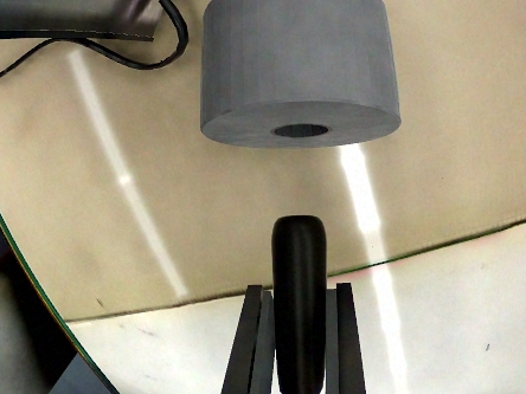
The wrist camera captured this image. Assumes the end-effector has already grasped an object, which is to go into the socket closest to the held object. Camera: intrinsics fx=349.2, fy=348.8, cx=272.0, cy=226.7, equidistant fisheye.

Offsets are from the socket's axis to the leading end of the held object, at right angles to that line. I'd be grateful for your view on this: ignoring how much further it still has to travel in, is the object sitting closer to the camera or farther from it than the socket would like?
closer

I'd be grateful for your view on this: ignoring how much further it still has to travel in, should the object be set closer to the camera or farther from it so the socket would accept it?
farther

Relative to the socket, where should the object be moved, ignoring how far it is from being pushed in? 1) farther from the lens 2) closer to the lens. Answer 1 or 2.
1

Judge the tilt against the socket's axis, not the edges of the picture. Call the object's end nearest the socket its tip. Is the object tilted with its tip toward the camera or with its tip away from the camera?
It's tilted 5° with its tip away from the camera.

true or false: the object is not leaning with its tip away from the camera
false

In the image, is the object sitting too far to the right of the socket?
No

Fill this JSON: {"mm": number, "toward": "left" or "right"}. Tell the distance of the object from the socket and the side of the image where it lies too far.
{"mm": 1.8, "toward": "left"}
